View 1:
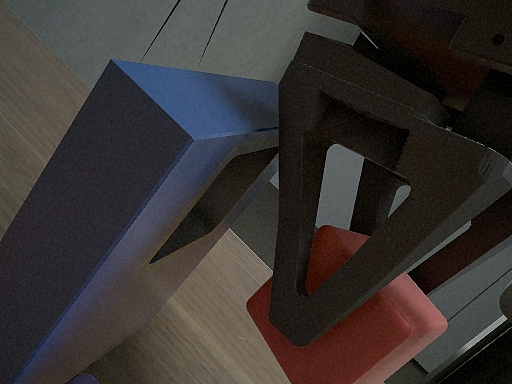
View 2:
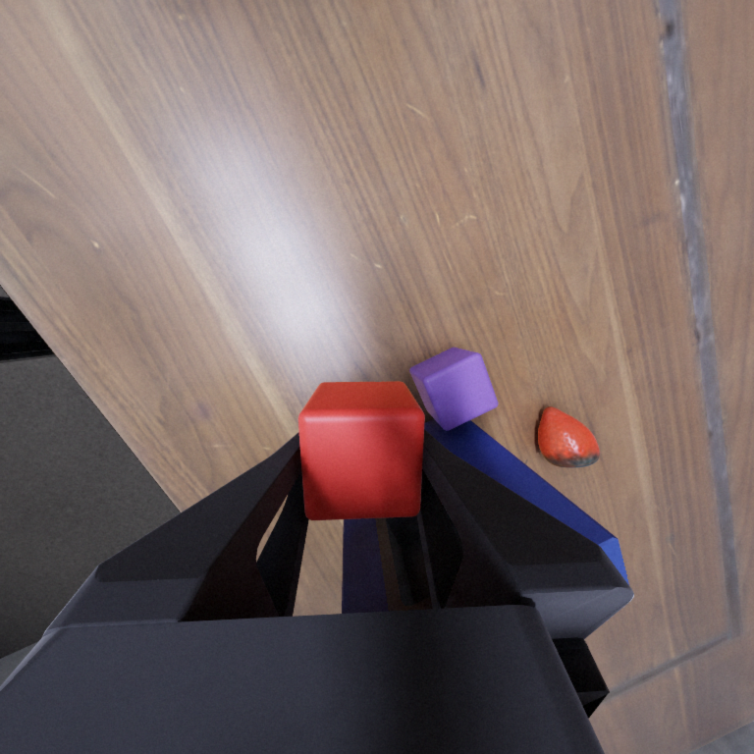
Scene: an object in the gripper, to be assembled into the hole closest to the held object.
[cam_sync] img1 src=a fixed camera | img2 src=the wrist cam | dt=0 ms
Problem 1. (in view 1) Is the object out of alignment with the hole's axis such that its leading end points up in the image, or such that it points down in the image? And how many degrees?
Up, 10 degrees
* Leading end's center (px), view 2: [363, 485]
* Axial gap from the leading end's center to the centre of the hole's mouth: 36.7 mm
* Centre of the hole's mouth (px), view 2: [437, 532]
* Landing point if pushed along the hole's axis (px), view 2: [396, 545]
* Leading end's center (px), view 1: [311, 267]

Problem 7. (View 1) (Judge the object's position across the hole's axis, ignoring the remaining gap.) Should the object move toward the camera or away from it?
toward
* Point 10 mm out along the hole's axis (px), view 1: [242, 221]
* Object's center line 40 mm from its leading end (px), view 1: [382, 364]
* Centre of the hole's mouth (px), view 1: [220, 200]
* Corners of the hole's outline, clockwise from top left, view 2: [384, 516], [460, 479], [513, 555], [403, 609]

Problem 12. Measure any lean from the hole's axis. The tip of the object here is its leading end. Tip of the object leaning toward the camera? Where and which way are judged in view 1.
No

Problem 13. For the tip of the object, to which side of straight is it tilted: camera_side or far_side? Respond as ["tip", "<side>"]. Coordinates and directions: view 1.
["tip", "far_side"]

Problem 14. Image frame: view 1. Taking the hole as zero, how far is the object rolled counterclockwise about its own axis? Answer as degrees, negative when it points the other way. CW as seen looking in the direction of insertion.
-4

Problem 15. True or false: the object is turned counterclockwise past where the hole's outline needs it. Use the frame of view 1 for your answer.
False
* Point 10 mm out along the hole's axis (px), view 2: [429, 515]

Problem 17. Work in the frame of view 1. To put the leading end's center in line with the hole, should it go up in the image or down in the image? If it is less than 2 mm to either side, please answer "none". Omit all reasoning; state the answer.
Down

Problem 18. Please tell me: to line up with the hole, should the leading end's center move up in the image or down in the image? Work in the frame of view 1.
Down
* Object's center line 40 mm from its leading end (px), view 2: [362, 396]
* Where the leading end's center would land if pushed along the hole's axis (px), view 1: [239, 197]

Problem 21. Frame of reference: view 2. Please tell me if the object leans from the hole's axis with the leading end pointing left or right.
Left

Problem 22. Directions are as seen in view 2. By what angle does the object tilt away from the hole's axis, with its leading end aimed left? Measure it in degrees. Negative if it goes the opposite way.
24
